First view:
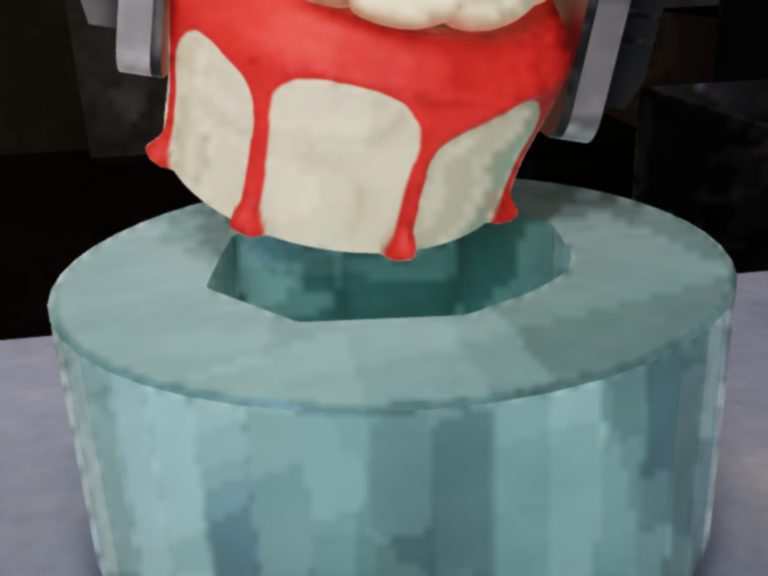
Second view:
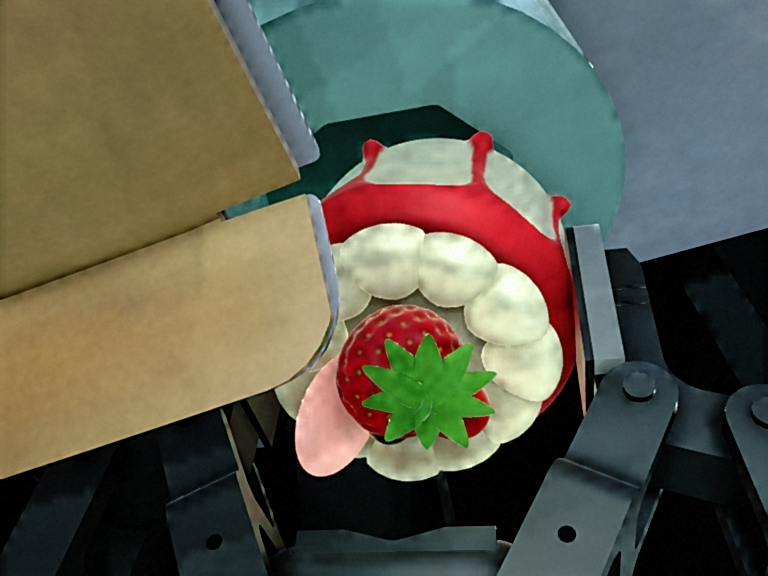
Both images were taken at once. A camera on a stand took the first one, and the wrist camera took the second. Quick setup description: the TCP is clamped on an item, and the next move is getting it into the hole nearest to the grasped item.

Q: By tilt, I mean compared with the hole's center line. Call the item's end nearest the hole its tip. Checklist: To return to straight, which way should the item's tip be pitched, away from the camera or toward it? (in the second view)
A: The tip should be pitched 18.4° toward the camera.
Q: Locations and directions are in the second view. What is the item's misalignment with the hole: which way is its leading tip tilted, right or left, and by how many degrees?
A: Right, 12.2 degrees
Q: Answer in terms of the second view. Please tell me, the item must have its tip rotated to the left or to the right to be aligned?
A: To the left.
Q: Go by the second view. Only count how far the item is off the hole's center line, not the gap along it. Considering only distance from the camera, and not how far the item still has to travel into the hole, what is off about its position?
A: It is too close to the camera
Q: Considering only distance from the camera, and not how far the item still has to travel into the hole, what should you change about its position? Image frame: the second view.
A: Move it farther from the camera
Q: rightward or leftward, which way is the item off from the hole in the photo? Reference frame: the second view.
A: rightward
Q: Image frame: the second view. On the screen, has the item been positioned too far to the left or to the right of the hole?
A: It has been positioned too far to the right.
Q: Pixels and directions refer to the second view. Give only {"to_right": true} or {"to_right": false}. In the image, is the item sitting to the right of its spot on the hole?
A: {"to_right": true}
